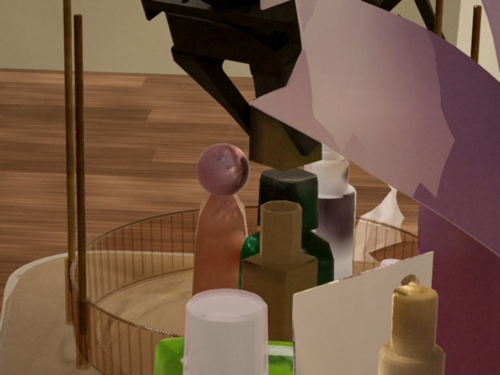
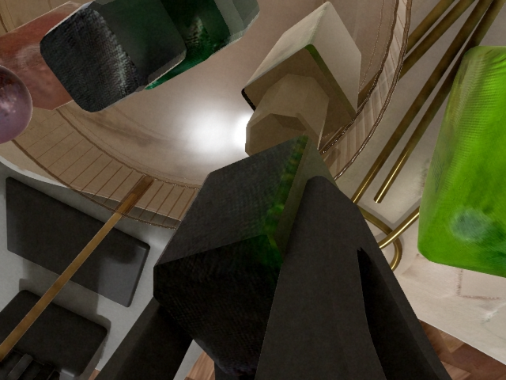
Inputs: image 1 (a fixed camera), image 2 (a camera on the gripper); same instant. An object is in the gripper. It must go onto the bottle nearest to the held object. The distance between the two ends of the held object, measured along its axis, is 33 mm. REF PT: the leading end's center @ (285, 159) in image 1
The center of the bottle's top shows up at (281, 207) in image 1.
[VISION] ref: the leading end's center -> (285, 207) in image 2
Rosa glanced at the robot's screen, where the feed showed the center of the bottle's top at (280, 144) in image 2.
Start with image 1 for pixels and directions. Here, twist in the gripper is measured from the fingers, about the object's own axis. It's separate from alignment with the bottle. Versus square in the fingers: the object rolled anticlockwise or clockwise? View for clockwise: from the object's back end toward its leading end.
Clockwise
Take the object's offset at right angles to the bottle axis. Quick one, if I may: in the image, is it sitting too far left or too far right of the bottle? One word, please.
right
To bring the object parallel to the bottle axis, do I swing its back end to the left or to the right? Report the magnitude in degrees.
1 degree right
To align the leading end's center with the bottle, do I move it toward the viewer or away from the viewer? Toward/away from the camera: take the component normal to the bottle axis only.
Away
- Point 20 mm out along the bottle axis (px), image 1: (282, 172)
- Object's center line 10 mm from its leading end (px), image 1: (285, 142)
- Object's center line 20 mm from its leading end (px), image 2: (267, 269)
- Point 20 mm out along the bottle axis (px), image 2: (265, 181)
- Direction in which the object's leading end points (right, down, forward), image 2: [0.24, -0.58, 0.78]
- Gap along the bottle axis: 29 mm
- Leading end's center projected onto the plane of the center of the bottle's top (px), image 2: (303, 147)
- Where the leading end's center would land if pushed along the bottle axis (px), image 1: (284, 211)
